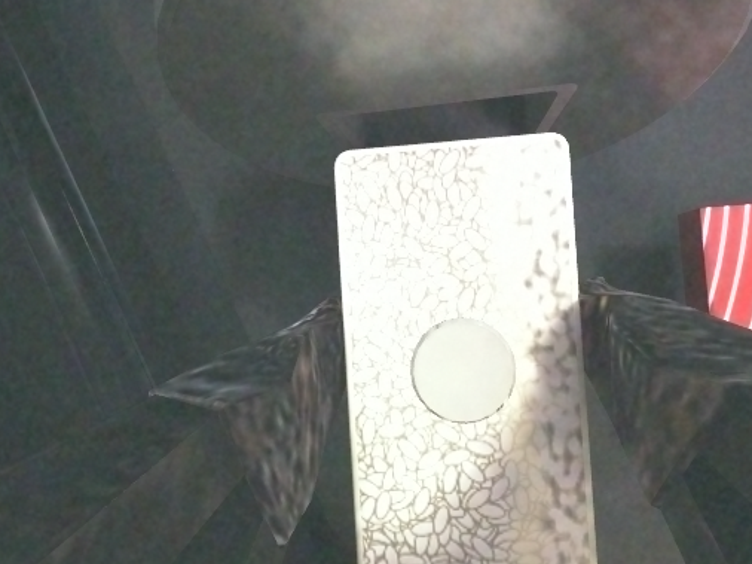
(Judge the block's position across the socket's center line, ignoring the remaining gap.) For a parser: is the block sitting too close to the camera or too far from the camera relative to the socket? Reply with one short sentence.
It is too close to the camera.
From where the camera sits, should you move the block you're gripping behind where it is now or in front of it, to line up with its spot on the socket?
Behind
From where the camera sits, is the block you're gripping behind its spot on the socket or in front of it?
In front
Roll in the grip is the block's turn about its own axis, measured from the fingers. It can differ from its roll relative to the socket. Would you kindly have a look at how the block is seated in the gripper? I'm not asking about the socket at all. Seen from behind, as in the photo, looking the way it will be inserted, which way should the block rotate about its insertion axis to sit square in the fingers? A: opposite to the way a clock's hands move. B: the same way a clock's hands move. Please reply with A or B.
A
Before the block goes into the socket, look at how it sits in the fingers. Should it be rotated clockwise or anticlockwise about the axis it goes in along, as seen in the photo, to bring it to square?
It should be rotated anticlockwise.
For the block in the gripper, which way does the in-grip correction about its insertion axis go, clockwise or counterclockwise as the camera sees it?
counterclockwise
